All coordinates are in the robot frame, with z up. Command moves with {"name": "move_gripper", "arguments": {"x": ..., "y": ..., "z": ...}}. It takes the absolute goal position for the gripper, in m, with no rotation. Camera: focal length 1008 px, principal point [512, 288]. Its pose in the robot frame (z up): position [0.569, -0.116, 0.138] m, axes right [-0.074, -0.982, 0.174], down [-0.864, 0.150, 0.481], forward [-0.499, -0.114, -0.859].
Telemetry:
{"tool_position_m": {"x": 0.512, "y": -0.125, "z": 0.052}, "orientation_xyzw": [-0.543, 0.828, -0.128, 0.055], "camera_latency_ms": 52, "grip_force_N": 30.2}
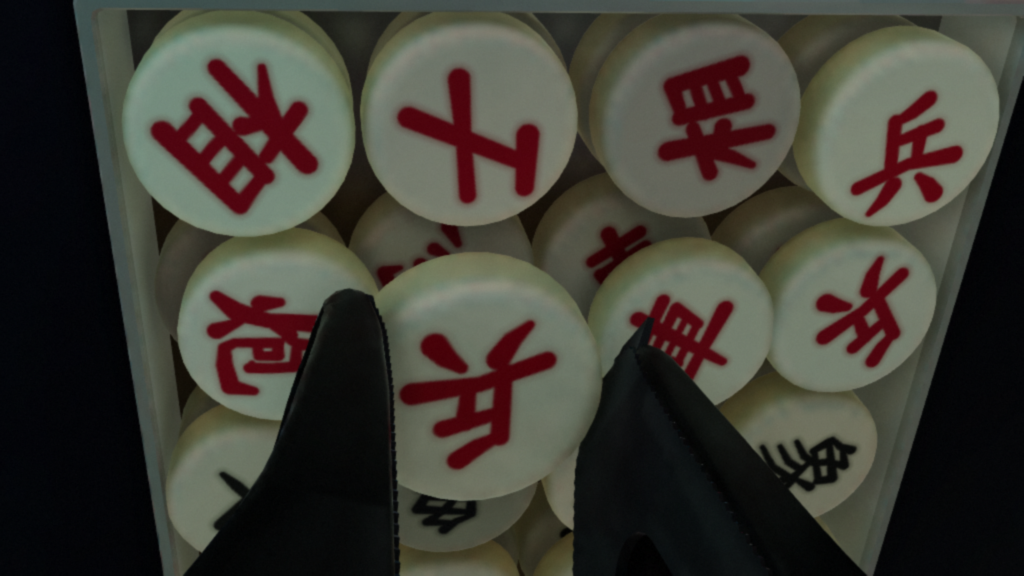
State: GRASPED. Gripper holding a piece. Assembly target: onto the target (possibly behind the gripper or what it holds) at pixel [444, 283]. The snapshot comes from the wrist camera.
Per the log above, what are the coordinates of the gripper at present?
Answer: {"x": 0.512, "y": -0.125, "z": 0.052}

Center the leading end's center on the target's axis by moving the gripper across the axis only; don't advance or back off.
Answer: {"name": "move_gripper", "arguments": {"x": 0.504, "y": -0.125, "z": 0.052}}

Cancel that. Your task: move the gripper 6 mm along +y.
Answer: {"name": "move_gripper", "arguments": {"x": 0.512, "y": -0.119, "z": 0.052}}
